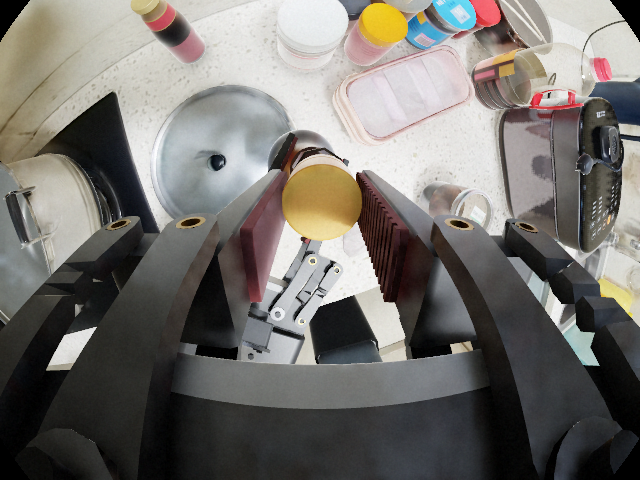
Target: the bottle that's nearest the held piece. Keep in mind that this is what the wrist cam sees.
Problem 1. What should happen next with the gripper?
Swing the held piece's rear end 8° right and 8° toward the top of the picture, pivoting on its leading end. Move the held piece 0.0061 m toward the top of the picture. Then guide it straight on.
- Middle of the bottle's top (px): (319, 172)
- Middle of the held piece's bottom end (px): (321, 185)
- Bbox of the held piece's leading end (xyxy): [289, 154, 352, 214]
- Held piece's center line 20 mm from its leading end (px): (321, 196)
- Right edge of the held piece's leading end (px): (352, 186)
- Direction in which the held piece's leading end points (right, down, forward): [0.00, -0.45, 0.89]

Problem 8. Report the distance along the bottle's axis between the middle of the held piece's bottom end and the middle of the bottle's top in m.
Can't tell exactly when looking along the axis: probably 0.0000 to 0.0100 m. A look from the side would settle it.
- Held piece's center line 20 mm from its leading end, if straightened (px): (327, 190)
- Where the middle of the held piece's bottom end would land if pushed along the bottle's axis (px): (319, 184)
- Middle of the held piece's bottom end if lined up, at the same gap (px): (321, 173)
